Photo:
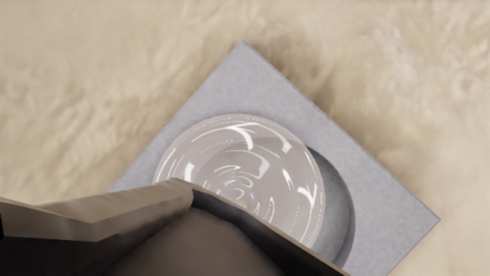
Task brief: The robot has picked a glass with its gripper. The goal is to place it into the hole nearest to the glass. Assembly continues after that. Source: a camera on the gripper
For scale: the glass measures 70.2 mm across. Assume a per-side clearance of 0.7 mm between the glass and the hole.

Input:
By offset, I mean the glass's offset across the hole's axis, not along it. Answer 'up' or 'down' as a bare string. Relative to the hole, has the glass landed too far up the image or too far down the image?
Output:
up

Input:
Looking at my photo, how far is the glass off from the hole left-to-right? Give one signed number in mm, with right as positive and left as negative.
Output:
-12.3 mm
